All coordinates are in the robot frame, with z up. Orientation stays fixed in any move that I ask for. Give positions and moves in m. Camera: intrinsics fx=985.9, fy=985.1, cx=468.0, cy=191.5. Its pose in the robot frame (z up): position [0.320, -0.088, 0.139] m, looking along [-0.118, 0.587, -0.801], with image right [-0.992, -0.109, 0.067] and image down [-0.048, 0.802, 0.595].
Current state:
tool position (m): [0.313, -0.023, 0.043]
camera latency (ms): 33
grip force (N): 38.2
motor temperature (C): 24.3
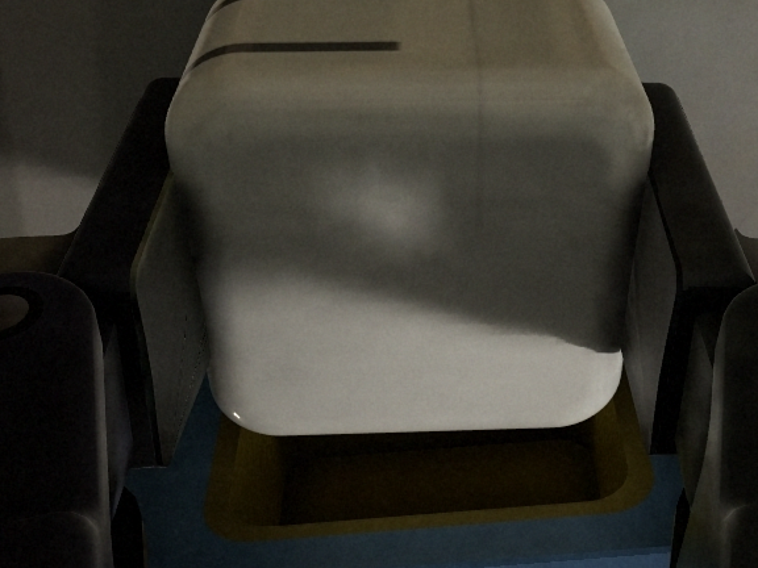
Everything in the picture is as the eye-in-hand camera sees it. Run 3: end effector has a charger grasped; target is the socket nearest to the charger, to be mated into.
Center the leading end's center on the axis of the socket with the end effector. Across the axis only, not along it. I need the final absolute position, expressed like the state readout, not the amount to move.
[0.313, -0.023, 0.043]
